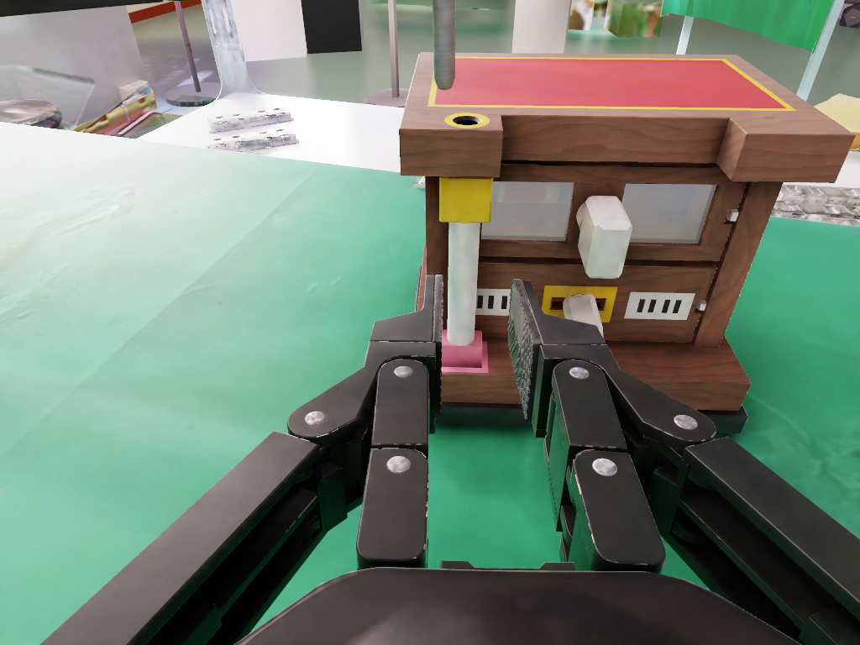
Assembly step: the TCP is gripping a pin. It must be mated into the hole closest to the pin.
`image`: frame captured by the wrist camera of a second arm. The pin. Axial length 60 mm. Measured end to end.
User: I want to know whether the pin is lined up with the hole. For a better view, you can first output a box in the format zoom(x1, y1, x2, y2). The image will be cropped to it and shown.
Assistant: zoom(370, 0, 530, 160)
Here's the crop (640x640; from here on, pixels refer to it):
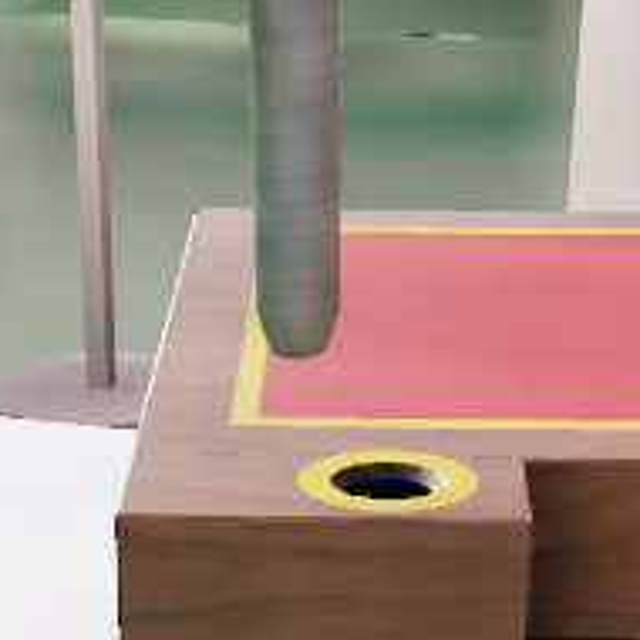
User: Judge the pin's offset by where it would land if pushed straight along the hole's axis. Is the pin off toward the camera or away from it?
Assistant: away
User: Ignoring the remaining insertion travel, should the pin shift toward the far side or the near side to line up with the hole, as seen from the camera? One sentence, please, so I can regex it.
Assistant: It should shift toward the near side.
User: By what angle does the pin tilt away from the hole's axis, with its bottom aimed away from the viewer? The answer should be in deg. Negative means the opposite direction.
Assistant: 1
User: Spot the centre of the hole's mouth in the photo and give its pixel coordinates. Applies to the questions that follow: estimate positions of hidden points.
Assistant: [387, 480]
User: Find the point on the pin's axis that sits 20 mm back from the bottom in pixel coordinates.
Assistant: [295, 38]
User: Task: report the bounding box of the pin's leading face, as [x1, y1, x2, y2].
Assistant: [263, 341, 334, 363]
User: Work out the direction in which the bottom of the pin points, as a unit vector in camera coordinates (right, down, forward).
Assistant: [0.03, 0.78, 0.62]
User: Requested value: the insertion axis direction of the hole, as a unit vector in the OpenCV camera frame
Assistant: [0.00, 0.79, 0.61]
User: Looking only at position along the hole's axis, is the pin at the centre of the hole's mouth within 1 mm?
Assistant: no
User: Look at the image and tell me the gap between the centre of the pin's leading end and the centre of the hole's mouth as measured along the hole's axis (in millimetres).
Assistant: 8.1 mm
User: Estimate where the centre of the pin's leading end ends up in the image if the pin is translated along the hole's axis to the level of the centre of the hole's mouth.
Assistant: [297, 468]
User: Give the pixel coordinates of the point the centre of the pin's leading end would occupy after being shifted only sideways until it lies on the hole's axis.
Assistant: [391, 363]
